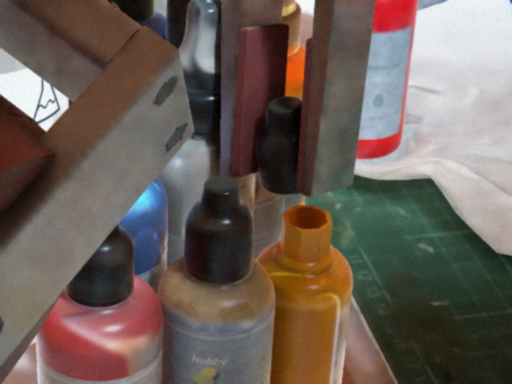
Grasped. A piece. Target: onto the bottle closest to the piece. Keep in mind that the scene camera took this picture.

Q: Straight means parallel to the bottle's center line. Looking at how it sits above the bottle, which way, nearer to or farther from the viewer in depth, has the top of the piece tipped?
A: Away from the viewer
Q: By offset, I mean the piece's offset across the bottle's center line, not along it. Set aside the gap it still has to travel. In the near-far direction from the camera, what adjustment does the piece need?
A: Move it nearer the camera.
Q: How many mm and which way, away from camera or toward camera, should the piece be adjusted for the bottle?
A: 3 mm toward the camera.
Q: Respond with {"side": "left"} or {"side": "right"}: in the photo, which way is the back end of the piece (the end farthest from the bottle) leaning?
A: {"side": "left"}
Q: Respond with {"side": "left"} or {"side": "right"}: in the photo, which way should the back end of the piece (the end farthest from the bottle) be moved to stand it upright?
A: {"side": "right"}
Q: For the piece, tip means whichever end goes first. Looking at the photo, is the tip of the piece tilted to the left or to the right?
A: To the right.
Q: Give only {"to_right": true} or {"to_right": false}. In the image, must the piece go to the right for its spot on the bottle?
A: {"to_right": true}
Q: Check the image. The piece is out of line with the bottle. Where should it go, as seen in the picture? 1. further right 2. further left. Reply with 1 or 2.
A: 1
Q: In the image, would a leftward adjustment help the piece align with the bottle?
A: No
